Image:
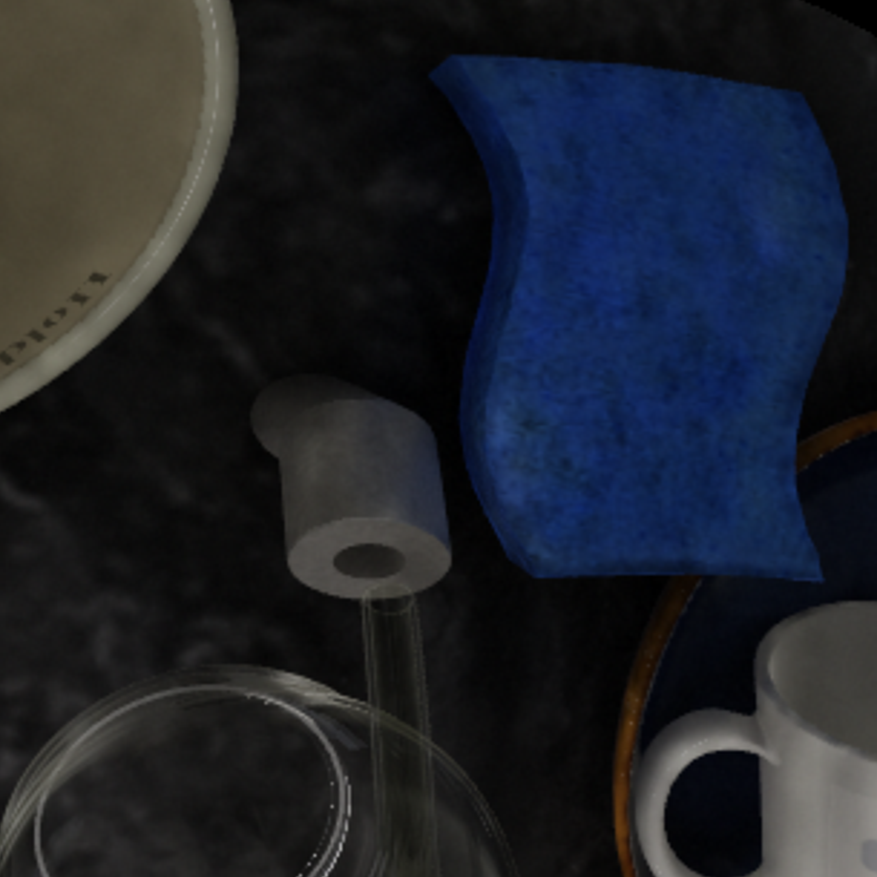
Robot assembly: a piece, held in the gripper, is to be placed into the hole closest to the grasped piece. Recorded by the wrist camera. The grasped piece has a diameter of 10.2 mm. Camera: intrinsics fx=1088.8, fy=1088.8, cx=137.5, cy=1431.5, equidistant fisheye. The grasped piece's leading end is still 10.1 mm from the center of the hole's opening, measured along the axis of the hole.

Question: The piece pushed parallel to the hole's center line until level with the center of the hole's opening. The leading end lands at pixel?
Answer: (384, 555)
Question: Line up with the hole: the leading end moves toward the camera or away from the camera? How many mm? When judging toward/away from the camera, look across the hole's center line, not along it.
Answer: 2.3 mm away
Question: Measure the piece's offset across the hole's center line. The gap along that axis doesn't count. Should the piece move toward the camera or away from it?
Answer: away
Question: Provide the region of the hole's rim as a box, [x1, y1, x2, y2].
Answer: [333, 543, 406, 579]
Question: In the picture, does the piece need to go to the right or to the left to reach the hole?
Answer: It needs to go to the left.
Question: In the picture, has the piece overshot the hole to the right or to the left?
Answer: It has overshot to the right.
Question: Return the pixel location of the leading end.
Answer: (388, 598)
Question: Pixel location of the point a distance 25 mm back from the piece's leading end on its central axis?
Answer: (397, 697)
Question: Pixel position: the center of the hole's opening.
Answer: (369, 561)
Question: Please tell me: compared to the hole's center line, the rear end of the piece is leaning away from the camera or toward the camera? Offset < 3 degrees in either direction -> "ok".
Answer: toward
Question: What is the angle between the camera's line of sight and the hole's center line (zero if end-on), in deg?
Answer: 57
